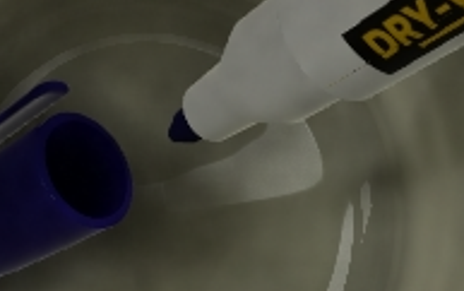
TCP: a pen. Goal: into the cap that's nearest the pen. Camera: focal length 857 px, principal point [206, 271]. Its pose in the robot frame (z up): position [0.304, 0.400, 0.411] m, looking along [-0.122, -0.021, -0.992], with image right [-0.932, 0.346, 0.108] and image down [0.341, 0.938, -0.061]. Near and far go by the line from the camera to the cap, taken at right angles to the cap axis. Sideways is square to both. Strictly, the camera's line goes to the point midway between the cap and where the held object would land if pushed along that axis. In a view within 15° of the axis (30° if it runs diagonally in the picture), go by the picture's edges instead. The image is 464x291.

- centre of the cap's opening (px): [87, 169]
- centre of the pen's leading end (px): [172, 136]
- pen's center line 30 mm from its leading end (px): [344, 22]
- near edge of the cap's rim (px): [54, 187]
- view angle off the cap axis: 46°
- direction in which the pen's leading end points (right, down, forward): [-0.59, 0.25, 0.77]
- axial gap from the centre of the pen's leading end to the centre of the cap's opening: 0.0107 m
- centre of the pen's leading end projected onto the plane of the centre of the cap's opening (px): [115, 167]
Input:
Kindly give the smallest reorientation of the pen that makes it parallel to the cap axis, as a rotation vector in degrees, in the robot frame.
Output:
[-1, -11, -1]
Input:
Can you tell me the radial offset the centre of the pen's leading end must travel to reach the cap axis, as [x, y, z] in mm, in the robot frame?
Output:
[3.7, -0.4, 3.5]
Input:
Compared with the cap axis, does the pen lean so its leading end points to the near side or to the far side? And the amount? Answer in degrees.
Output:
far side, 10°
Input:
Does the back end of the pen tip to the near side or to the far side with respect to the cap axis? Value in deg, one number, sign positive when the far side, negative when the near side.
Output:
-10
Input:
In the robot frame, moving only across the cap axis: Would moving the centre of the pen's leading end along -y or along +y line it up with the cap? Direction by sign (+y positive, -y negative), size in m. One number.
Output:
-0.0004
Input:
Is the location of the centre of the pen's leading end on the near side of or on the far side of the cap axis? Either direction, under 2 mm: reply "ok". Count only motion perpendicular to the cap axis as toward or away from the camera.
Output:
far side
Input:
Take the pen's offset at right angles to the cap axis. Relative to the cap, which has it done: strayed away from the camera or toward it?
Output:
away
